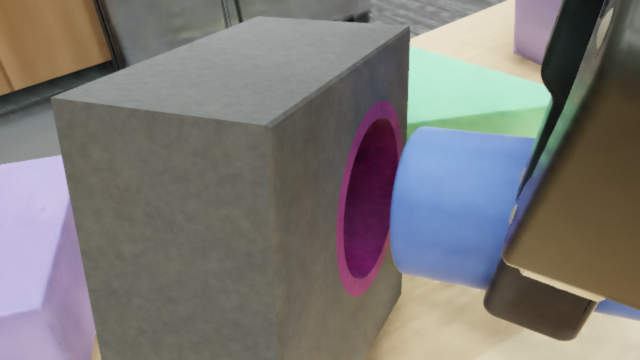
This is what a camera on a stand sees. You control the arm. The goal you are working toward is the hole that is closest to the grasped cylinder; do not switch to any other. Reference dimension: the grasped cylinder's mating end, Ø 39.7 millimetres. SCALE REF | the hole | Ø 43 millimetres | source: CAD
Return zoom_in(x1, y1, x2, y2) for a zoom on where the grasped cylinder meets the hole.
zoom_in(290, 50, 580, 340)
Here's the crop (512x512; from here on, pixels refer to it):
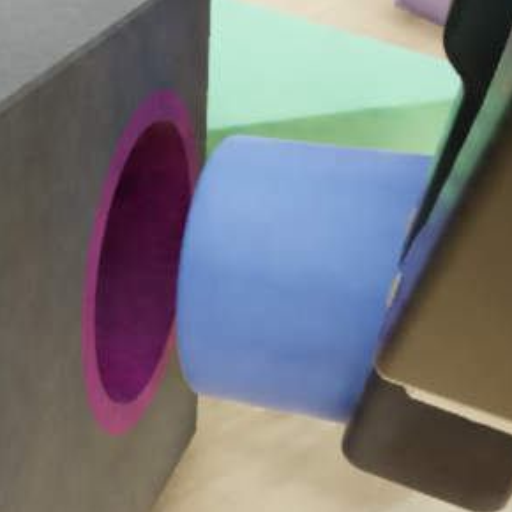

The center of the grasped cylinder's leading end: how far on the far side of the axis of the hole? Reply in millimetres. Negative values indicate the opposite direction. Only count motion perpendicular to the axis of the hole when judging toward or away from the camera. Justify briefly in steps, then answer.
Leading end at (216, 265), hole at (147, 262)
Gap along the axis ≈ 9.3 mm
Pushed straight in, it lands at (157, 255)
Its miss has a component of 8.9 px to the far side
Scale that way ≈ 1.91 px/mm
Offset = 8.9 / 1.91 = 4.7 mm
=> 4.7

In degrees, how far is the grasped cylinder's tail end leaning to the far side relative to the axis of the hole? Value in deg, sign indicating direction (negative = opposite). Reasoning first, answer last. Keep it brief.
Leading end at (216, 265)
20 mm back along its center line: (351, 283)
If it were straight, that would be at (352, 287)
The difference has a component of 0.8 px to the near side
At about 0.91 px/mm, that's 0.8 / 0.91 = 0.9 mm
Its tail end leans asin(0.9 / 20) = 3° that way, so its leading end points to the far side
=> -3
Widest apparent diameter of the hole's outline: 289 px
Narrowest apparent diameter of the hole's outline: 85 px
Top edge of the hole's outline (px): (170, 118)
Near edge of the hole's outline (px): (99, 255)
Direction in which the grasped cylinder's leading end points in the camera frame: [-0.91, -0.12, 0.41]
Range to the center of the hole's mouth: 17.7 cm
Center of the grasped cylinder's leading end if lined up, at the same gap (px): (207, 272)
